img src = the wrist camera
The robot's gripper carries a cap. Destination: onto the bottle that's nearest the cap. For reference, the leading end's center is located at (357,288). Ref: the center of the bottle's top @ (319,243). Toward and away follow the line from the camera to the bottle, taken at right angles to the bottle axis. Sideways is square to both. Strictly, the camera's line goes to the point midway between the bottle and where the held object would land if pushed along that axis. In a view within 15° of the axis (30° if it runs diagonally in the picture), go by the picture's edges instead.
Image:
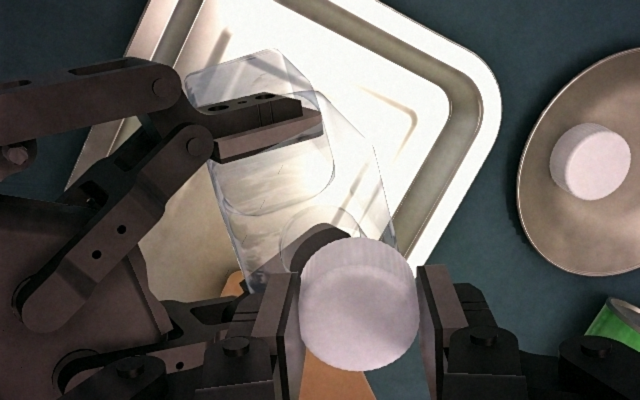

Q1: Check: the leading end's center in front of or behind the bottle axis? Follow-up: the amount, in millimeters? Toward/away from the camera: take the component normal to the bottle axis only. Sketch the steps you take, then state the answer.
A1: Leading end at (357,288), bottle at (319,243)
Gap along the axis ≈ 27.0 mm
Pushed straight on, it lands at (330,242)
Its miss has a component of 4.8 px away from the viewer
Scale that way ≈ 3.06 px/mm
Offset = 4.8 / 3.06 = 1.6 mm
=> behind, 1.6 mm
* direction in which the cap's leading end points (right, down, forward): [0.04, -0.39, 0.92]
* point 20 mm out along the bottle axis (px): (337,276)
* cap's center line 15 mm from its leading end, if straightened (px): (375,320)
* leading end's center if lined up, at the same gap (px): (345,289)
